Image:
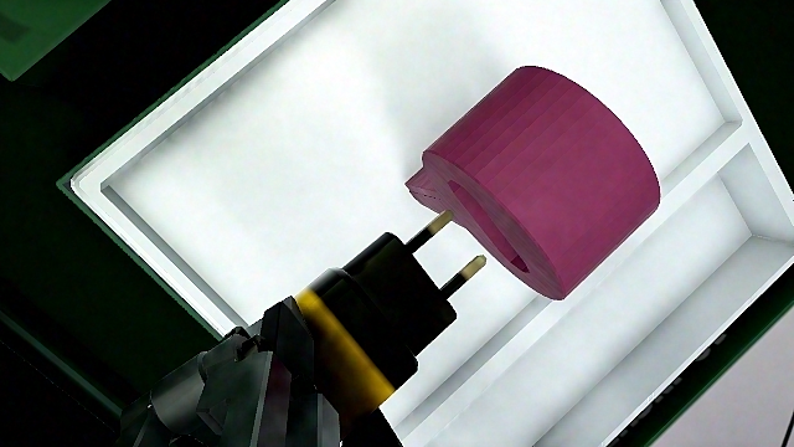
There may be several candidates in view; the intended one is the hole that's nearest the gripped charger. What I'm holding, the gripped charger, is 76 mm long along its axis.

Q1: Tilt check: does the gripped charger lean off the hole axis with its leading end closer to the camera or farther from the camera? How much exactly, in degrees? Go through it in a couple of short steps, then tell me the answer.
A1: If it were straight, the gripped charger would be seen about 80° from end-on
It's seen about 73° from end-on
Its back end leans 80 - 73 = 7° closer to the camera, so its leading end points farther from the camera
=> 7° farther
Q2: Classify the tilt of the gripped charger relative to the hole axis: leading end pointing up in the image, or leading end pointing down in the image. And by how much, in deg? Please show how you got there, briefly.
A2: Leading end at (468, 234)
50 mm back along its center line: (344, 343)
If it were straight, that would be at (348, 346)
The difference has a component of 4.1 px up in the image
At about 3.39 px/mm, that's 4.1 / 3.39 = 1.2 mm
Its back end leans asin(1.2 / 50) = 1° that way, so its leading end points down in the image
=> 1° down
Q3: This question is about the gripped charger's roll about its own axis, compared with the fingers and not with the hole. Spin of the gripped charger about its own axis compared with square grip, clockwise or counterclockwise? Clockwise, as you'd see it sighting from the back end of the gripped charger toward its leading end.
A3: Counterclockwise
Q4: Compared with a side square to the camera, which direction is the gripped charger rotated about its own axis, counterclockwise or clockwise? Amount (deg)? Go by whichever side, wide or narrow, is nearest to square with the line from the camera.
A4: 18° clockwise
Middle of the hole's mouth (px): (488, 227)
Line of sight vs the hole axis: 78°
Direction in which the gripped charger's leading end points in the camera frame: [0.75, -0.63, 0.22]
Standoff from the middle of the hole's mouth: 6.3 mm
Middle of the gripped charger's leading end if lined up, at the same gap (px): (473, 241)
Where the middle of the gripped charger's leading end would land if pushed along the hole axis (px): (482, 221)
